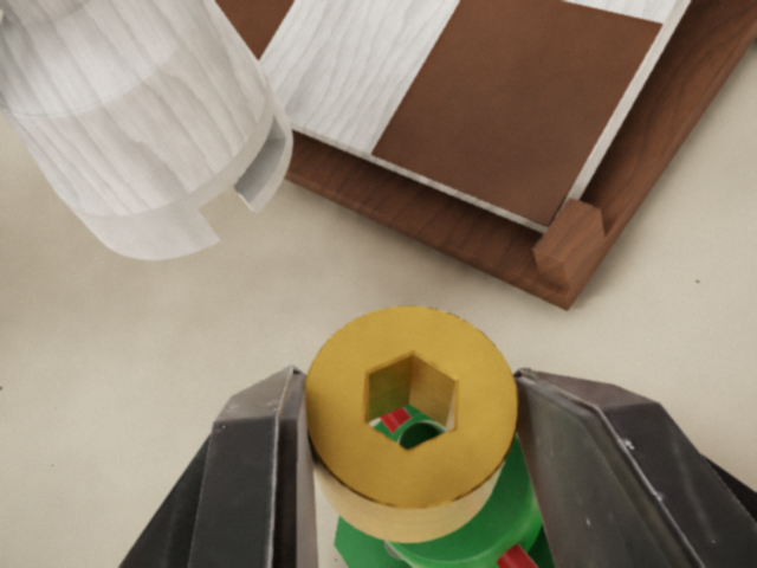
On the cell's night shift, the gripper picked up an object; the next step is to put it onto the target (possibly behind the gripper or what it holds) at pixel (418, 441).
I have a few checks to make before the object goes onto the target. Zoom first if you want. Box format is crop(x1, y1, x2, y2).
crop(280, 258, 590, 568)
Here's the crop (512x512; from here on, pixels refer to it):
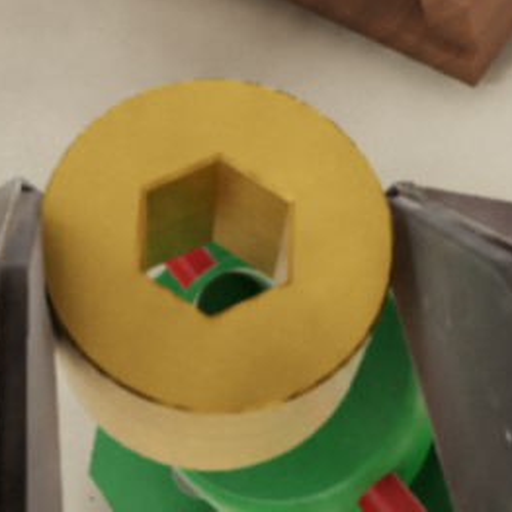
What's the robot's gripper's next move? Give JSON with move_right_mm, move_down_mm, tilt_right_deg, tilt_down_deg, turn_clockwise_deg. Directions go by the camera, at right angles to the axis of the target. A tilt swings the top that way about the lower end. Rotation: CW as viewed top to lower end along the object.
{"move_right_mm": 0.4, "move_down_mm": -2.8, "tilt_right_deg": -18, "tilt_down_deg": -3, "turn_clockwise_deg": 0}
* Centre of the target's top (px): (229, 303)
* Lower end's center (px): (207, 311)
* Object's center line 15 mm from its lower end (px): (214, 244)
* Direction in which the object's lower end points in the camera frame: [0.00, 0.51, 0.86]
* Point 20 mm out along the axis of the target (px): (157, 207)
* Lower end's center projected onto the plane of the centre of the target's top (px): (225, 334)
